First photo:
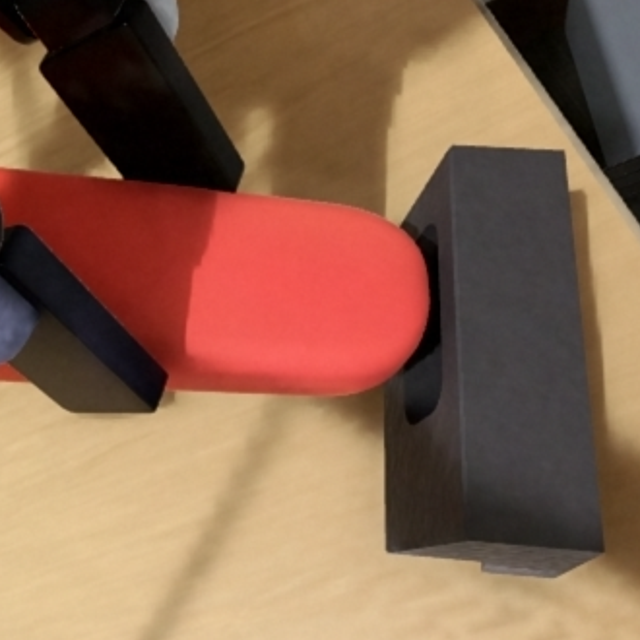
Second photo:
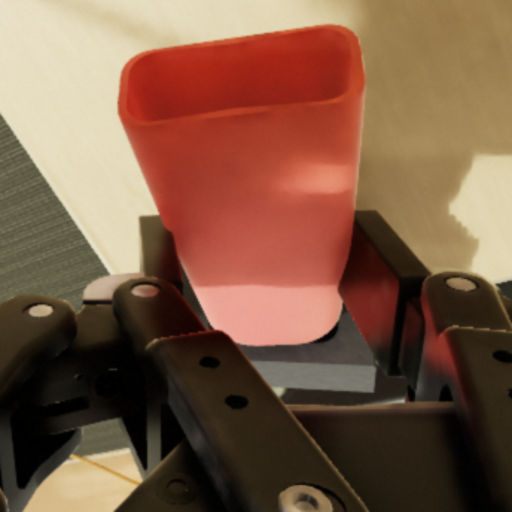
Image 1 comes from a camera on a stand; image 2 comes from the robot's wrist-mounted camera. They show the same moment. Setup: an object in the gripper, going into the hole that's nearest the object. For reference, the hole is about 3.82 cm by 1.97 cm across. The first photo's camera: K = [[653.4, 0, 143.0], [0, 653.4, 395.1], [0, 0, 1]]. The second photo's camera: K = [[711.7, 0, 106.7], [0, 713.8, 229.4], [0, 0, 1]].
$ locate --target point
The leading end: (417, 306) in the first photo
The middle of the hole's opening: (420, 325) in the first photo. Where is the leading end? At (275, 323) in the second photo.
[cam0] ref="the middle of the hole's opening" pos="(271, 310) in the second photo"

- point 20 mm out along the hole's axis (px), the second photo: (266, 279)
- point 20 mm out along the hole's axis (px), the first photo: (316, 318)
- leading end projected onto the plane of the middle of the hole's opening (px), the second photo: (276, 326)
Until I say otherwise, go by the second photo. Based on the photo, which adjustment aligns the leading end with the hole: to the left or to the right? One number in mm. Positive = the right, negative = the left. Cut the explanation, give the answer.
-0.4
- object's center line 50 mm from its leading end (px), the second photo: (261, 236)
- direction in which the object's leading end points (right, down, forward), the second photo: [0.26, 0.52, 0.81]
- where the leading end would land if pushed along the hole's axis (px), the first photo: (430, 307)
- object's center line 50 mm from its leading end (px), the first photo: (153, 286)
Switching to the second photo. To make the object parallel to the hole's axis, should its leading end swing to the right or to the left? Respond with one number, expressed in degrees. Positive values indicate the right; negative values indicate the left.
0
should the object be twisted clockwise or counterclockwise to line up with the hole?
clockwise
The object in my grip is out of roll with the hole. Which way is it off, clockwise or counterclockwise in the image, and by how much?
Counterclockwise, by 5°.
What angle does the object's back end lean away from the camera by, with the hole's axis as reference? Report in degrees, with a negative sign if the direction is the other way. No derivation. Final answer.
-1
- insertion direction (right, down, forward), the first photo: [0.99, 0.08, -0.07]
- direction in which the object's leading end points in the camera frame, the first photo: [0.99, 0.09, -0.06]
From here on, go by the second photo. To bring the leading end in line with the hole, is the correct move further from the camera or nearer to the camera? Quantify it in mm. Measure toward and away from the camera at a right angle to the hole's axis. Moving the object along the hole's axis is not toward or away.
further, 5.3 mm
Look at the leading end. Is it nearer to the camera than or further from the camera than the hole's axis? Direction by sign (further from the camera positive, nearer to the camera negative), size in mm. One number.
-5.3
